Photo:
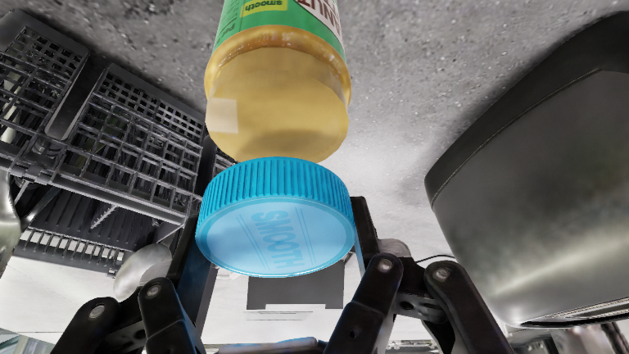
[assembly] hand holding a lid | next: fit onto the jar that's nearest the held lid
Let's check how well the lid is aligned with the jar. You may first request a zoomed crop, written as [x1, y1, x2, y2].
[120, 0, 400, 280]
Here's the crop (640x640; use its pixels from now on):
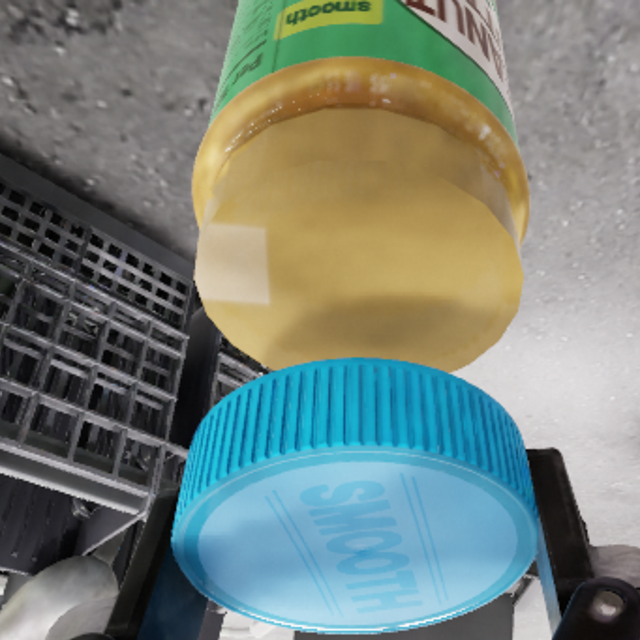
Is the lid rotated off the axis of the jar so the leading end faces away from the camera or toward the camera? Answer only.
Away
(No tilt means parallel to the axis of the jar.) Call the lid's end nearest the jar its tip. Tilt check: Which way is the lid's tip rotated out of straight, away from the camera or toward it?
The tip is rotated 7° away from the camera.
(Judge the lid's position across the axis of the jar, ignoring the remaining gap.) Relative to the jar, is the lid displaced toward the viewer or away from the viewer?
Away from the viewer
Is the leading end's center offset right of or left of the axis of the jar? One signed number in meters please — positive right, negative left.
0.0010
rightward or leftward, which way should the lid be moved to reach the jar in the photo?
leftward
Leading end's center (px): [361, 474]
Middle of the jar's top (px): [362, 295]
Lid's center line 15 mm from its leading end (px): [361, 533]
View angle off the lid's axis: 54°
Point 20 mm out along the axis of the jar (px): [359, 372]
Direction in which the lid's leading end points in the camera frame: [-0.07, -0.75, 0.66]
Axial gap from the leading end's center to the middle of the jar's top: 0.0262 m
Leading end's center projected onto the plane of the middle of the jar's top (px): [364, 377]
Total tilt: 7°
